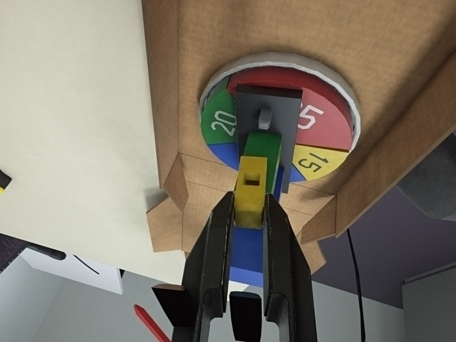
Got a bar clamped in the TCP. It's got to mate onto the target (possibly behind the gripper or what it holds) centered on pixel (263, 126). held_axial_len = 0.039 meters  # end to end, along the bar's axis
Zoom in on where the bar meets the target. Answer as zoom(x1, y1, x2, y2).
zoom(190, 110, 320, 240)
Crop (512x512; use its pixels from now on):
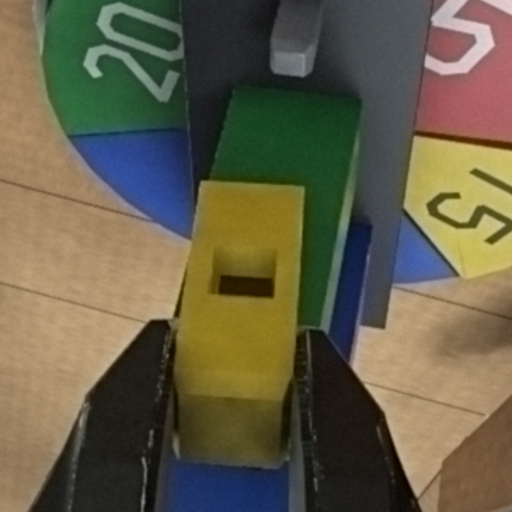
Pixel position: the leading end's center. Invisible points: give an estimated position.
(251, 222)
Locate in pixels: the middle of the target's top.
(289, 64)
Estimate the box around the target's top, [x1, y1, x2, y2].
[270, 49, 308, 80]
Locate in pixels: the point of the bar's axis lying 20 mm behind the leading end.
(240, 321)
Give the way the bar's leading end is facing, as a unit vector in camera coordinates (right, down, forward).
[0.12, -0.64, 0.76]
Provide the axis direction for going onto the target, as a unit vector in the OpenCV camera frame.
[0.23, -0.80, 0.56]
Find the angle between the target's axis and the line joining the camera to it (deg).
47
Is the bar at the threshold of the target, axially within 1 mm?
no
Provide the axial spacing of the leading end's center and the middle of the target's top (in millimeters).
30.8
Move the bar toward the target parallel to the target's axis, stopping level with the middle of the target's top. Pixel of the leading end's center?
(288, 62)
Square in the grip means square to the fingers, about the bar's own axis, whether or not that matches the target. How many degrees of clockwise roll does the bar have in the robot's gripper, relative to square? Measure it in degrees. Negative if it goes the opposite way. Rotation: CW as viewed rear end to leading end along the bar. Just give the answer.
-1
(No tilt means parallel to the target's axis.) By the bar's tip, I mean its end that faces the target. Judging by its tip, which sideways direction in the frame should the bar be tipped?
Right
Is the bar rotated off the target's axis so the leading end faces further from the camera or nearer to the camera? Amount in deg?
15 degrees further
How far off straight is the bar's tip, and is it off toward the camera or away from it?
15°, away from the camera
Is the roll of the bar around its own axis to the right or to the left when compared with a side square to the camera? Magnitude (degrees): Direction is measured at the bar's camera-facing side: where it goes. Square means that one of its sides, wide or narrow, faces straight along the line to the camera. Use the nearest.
3 degrees left
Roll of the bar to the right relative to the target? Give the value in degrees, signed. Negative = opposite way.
0
